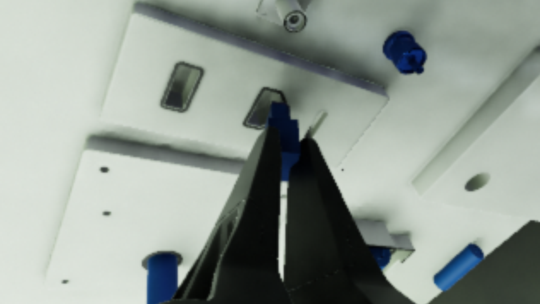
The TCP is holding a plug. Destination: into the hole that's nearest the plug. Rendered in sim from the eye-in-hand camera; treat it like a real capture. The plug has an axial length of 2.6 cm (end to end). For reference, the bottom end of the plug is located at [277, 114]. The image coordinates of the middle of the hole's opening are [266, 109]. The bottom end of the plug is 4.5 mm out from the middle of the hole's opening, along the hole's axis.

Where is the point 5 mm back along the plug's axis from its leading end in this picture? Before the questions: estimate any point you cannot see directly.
[277, 123]
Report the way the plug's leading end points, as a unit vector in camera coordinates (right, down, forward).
[-0.05, -0.78, 0.62]
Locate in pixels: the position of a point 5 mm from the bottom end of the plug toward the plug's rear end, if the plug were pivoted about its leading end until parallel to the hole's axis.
[279, 122]
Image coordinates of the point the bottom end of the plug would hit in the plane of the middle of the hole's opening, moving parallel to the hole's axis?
[275, 108]
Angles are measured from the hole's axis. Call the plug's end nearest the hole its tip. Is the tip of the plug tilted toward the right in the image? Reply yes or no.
yes
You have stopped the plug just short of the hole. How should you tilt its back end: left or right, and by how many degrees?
Right, 13°
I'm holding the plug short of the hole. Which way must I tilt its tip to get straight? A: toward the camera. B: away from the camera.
B
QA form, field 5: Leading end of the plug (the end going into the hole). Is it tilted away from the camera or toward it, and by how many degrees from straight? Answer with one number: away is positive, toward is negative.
-8°
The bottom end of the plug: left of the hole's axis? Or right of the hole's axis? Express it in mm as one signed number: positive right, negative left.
+4.0
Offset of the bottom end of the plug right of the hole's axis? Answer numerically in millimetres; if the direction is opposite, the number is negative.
+4.0
